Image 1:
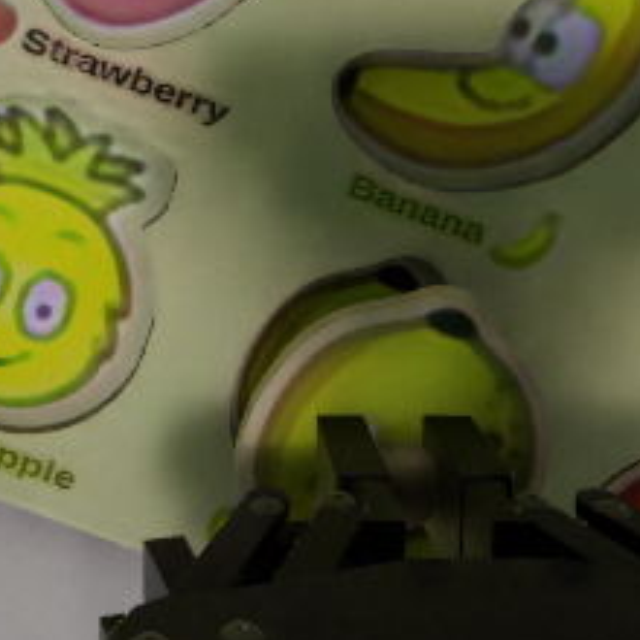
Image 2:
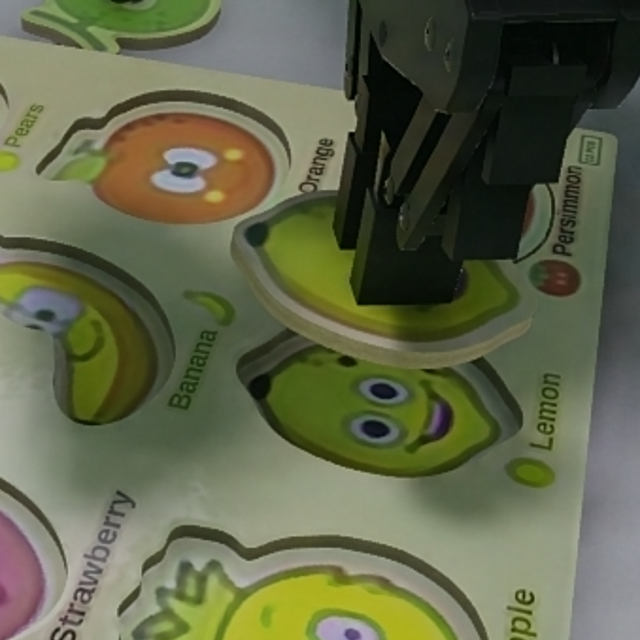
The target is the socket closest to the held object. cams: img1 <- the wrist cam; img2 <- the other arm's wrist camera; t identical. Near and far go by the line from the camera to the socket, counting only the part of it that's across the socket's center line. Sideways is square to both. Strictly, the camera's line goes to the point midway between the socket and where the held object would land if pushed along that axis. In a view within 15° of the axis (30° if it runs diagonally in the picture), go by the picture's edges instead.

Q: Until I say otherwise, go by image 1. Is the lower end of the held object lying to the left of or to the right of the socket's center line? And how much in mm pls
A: 0.1 mm left
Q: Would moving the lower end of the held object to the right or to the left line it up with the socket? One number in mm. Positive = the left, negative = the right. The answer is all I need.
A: -0.1
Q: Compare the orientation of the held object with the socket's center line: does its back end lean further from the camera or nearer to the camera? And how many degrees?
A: 4 degrees further
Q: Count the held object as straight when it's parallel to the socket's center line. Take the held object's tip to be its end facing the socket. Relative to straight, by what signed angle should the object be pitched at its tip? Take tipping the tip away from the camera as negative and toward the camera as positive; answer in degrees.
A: -4°
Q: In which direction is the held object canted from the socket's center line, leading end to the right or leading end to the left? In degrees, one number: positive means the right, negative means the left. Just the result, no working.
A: +3
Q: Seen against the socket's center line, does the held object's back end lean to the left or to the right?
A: left
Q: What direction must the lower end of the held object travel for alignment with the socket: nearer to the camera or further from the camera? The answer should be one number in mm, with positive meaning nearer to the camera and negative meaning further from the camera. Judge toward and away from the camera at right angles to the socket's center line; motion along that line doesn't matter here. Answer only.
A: -6.2
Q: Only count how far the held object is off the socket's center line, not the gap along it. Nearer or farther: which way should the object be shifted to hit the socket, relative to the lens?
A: Farther
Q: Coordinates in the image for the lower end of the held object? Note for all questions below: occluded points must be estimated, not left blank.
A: (388, 448)
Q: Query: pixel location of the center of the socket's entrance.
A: (366, 405)
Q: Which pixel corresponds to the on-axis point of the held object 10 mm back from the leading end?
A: (402, 481)
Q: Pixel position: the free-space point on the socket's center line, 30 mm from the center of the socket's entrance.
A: (405, 478)
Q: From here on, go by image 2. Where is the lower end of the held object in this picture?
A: (379, 281)
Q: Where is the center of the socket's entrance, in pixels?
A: (378, 389)
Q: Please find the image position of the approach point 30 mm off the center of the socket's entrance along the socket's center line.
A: (403, 273)
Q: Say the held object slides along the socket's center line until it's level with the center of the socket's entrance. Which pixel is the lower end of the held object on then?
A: (355, 400)
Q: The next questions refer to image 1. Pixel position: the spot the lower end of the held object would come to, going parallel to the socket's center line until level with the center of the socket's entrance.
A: (350, 377)
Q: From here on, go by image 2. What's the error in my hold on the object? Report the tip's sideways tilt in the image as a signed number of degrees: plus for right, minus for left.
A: -5°
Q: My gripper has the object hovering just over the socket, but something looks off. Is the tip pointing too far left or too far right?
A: Too far left.
